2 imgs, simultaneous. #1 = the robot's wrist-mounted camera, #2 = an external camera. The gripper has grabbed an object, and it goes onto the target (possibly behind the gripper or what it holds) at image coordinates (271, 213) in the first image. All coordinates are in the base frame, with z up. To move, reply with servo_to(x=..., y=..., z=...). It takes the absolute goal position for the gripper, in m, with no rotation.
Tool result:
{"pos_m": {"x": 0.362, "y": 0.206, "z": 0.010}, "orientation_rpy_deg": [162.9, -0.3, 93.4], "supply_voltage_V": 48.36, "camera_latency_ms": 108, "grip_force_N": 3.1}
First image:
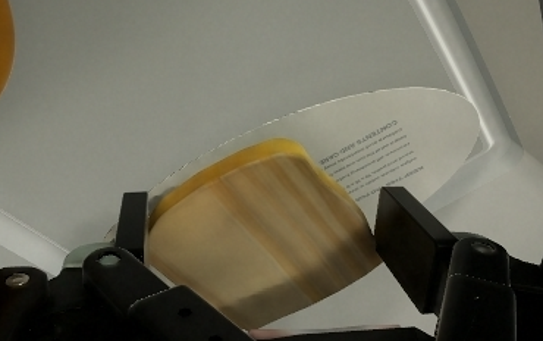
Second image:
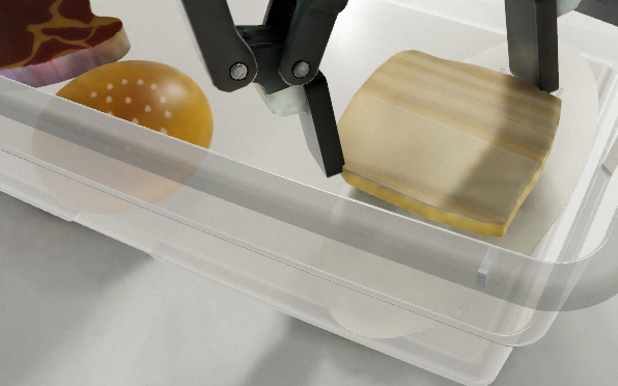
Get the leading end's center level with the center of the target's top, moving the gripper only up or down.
servo_to(x=0.362, y=0.206, z=-0.005)
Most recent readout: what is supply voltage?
48.36 V
